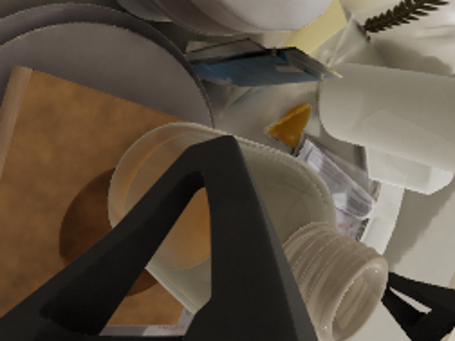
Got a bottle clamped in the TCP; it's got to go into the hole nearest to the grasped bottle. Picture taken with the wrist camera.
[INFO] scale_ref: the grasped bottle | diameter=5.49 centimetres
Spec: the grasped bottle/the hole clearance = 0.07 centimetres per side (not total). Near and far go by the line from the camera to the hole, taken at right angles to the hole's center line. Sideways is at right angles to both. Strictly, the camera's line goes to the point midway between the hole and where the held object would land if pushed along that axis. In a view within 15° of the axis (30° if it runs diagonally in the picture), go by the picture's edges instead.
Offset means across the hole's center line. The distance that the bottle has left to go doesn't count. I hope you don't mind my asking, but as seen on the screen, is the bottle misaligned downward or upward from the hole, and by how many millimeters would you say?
Upward, 23 mm
